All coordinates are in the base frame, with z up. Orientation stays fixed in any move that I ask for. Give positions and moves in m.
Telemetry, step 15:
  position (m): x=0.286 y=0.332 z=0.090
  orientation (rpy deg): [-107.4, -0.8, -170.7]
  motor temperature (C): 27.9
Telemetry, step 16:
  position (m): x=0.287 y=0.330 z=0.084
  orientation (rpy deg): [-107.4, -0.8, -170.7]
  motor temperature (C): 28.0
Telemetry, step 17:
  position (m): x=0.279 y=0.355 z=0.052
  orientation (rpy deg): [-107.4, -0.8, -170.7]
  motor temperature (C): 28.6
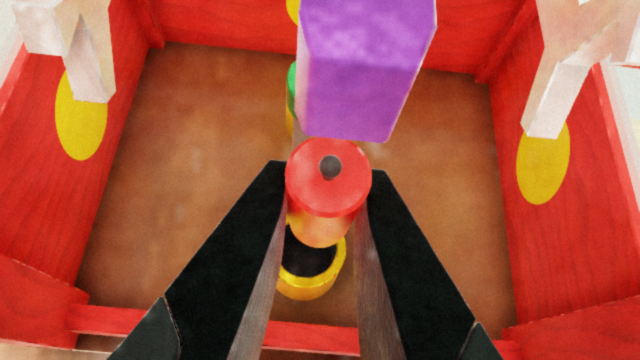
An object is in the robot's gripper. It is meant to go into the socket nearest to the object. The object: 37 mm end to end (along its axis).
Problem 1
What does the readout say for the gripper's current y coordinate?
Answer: 0.355 m
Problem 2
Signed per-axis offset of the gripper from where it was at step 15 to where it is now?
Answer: x=-0.007 y=0.023 z=-0.038
